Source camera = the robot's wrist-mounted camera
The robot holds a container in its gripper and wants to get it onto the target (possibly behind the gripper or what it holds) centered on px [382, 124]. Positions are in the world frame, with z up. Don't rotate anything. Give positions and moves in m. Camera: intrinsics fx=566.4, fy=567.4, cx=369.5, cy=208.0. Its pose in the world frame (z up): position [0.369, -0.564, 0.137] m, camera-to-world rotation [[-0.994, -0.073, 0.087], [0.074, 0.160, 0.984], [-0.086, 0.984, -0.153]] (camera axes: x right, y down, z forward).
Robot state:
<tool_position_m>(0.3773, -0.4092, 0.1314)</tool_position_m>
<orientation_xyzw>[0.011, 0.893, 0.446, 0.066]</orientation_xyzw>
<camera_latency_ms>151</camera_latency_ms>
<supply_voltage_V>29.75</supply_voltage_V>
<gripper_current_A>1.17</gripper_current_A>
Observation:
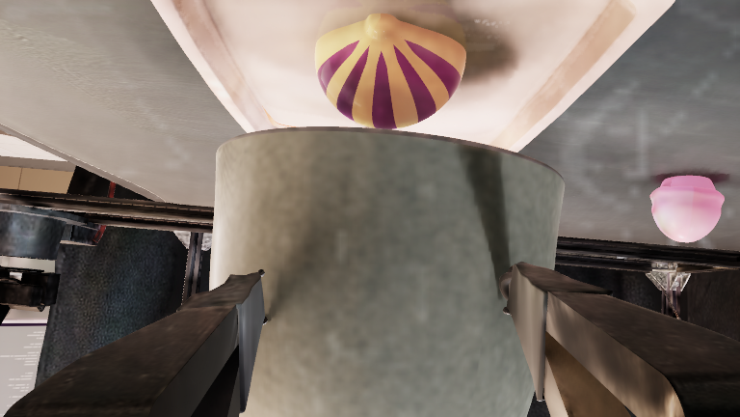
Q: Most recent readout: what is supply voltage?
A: 29.75 V
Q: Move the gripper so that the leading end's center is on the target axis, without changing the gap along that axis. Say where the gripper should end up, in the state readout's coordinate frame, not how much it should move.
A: (0.3806, -0.4130, 0.1314)
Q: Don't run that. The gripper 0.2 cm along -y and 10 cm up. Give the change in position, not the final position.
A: (0.0000, -0.0020, 0.1000)
